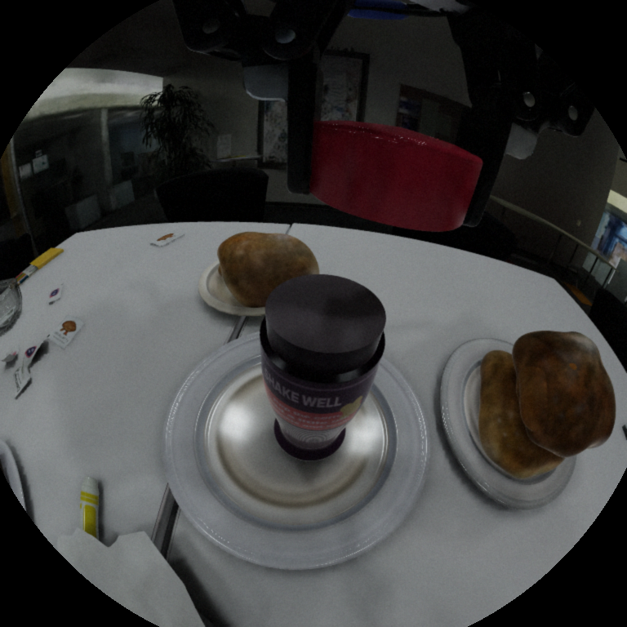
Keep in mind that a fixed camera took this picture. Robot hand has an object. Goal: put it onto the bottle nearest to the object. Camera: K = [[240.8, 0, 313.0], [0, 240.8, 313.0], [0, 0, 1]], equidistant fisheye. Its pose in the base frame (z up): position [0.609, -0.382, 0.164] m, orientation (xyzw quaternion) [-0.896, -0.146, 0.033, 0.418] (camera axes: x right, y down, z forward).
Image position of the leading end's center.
[387, 193]
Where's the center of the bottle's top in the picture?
[326, 305]
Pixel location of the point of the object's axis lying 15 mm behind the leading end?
[395, 148]
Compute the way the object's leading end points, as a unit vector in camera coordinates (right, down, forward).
[-0.04, 0.67, 0.74]
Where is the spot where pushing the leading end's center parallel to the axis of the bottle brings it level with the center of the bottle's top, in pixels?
[366, 292]
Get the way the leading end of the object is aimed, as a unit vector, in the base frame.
[-0.02, 0.13, -0.99]
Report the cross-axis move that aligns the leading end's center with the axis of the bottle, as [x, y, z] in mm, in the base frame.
[-12.6, -14.1, 0.0]
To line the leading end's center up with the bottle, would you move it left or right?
Left
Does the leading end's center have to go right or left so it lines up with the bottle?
Left
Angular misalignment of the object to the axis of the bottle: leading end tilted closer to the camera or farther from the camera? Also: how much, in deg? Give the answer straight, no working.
7° farther
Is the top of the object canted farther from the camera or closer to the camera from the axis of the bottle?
Closer
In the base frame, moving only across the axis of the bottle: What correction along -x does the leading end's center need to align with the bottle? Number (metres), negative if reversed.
0.013
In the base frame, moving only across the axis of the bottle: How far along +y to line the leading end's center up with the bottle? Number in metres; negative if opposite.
-0.014
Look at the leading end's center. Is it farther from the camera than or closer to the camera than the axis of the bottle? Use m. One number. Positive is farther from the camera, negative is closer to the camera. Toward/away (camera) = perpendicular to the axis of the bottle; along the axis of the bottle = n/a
0.013
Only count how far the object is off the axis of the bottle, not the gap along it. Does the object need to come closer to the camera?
Yes.
